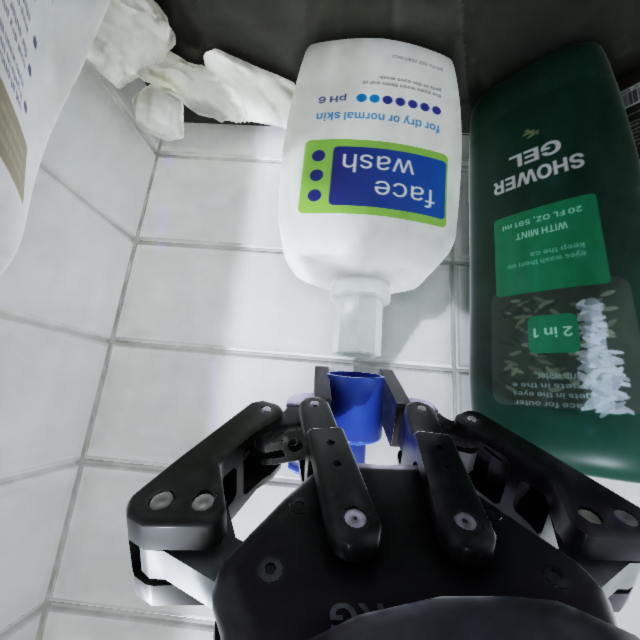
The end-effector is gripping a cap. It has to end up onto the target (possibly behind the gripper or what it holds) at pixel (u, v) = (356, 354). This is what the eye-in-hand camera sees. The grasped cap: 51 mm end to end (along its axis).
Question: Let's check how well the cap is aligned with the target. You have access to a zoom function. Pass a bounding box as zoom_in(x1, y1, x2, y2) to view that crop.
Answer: zoom_in(280, 340, 420, 480)
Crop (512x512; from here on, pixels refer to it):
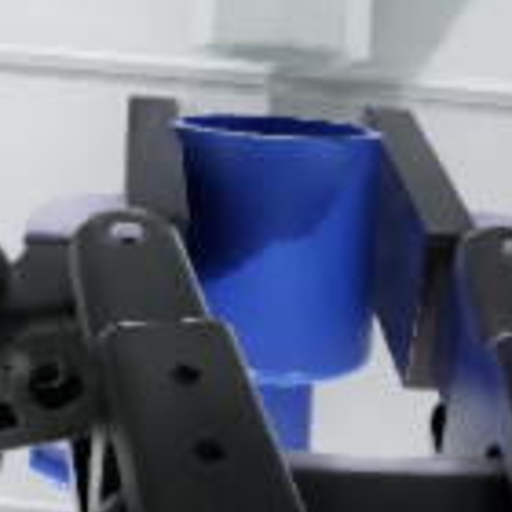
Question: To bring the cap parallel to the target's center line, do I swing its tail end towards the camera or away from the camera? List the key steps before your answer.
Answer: If it were straight, the cap would be seen about 85° from end-on
It's seen about 96° from end-on
Its tail end leans 96 - 85 = 11° away from the camera, so its leading end points towards the camera
Final answer: Towards
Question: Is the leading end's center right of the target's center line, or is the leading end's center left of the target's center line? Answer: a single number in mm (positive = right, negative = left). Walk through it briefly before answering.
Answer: Leading end at (274, 125), target at (278, 53)
Gap along the axis ≈ 10.1 mm
Pushed straight on, it lands at (278, 53)
Its miss has a component of 0.1 px left
Scale that way ≈ 7.12 px/mm
Offset = 0.1 / 7.12 = 0.0 mm
Final answer: 0.0
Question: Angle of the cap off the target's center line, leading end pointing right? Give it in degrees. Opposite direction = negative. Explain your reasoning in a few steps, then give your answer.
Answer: Leading end at (274, 125)
30 mm back along its center line: (264, 344)
If it were straight, that would be at (260, 352)
The difference has a component of 3.0 px right
At about 7.44 px/mm, that's 3.0 / 7.44 = 0.4 mm
Its tail end leans asin(0.4 / 30) = 1° that way, so its leading end points left
Final answer: -1
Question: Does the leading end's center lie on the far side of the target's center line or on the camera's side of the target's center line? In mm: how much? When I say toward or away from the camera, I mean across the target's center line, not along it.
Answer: Unclear from this view: probably between 2.0 mm to the camera's side and 13.0 mm to the far side. I'd look again from closer, or from another side.
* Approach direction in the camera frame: [0.09, -0.97, 0.24]
